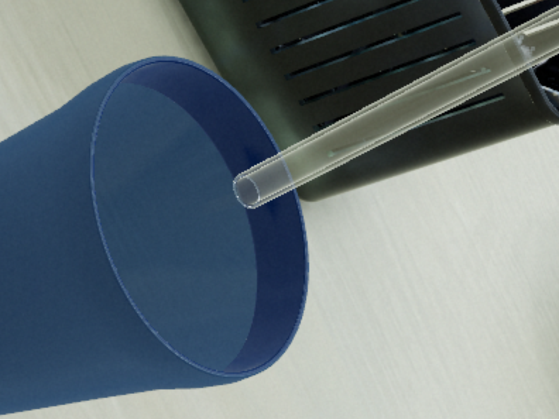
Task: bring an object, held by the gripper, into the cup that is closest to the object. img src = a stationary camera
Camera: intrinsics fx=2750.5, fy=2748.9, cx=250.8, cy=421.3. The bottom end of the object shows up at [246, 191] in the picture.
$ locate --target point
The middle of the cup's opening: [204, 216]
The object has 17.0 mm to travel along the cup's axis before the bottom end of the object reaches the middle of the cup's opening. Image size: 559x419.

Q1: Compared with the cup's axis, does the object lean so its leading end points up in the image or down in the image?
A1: Down
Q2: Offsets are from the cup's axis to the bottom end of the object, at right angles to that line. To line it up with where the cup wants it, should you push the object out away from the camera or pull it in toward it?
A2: Push out
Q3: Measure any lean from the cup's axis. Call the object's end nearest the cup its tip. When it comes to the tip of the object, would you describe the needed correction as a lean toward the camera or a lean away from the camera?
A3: Toward
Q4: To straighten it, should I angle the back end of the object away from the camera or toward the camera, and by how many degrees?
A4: Away from the camera, 5 degrees
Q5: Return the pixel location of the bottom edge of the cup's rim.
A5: [258, 367]
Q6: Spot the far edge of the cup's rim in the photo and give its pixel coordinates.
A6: [291, 185]
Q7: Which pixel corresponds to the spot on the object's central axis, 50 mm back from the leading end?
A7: [388, 117]
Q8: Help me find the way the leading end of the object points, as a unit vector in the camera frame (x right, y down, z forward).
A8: [-0.68, 0.29, 0.68]
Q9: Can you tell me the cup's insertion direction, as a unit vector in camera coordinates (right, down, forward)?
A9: [-0.76, 0.22, 0.61]
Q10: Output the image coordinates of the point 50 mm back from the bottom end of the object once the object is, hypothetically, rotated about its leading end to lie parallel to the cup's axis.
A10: [406, 135]
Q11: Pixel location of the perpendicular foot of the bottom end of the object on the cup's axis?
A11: [255, 198]
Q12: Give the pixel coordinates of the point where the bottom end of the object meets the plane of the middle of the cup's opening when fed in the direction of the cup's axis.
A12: [195, 209]
